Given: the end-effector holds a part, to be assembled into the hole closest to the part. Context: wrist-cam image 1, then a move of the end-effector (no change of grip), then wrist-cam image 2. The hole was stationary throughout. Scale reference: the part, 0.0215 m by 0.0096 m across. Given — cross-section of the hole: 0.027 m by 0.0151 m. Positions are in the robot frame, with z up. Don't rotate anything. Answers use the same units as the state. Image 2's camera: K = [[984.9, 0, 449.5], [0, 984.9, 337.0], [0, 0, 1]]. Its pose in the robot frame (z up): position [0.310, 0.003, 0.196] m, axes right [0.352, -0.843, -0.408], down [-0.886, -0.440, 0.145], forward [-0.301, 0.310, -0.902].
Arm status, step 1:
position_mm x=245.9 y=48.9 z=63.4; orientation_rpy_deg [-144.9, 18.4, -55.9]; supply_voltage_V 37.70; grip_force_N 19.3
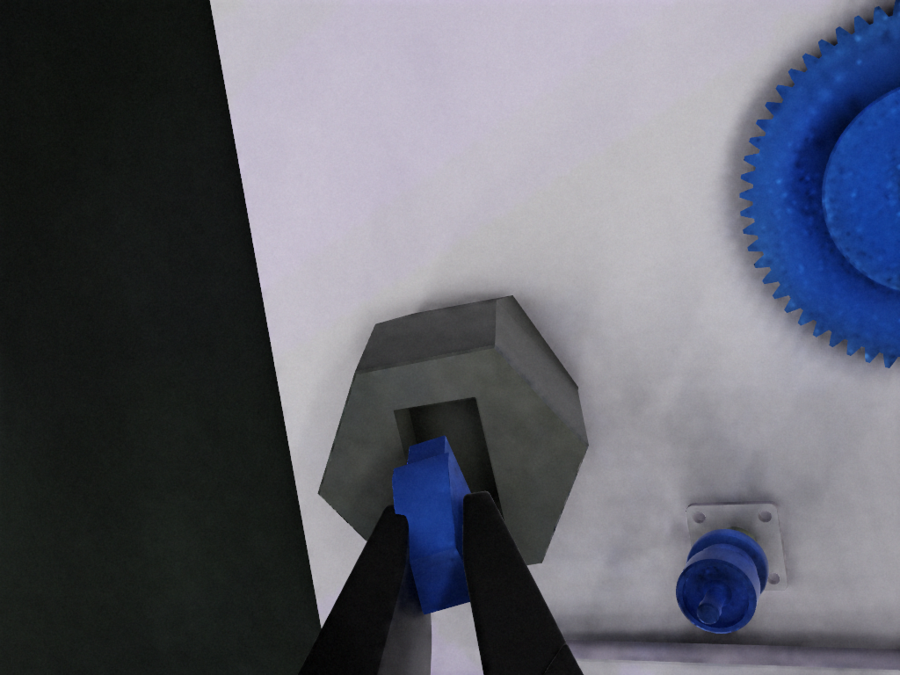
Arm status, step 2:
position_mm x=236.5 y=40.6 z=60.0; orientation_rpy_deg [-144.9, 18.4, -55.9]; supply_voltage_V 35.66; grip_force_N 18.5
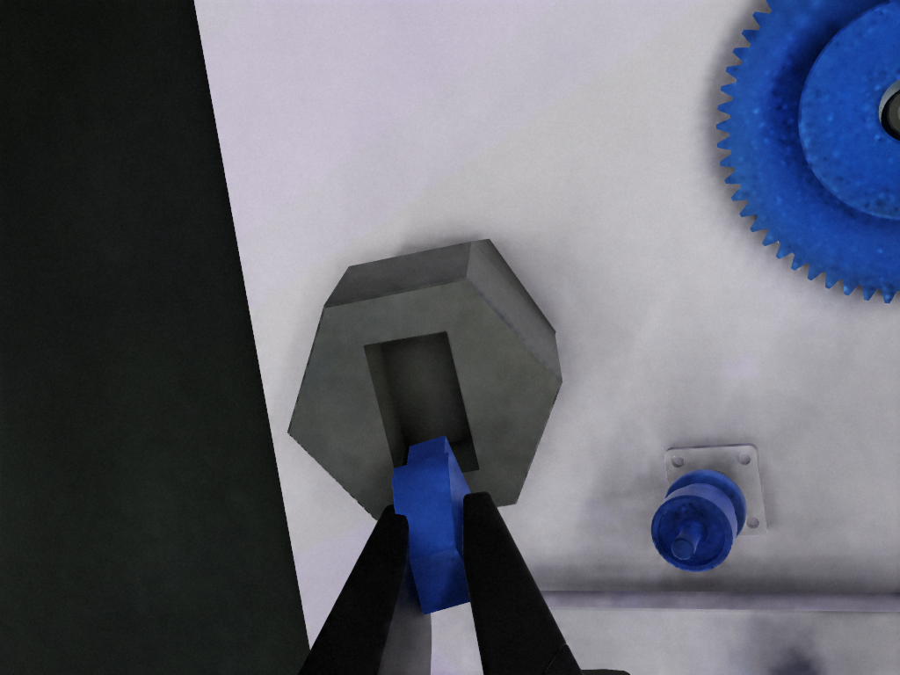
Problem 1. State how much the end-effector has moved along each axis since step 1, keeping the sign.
x=-9.4 y=-8.3 z=-3.4

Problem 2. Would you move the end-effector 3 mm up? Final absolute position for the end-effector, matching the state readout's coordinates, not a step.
x=236.5 y=40.6 z=63.0
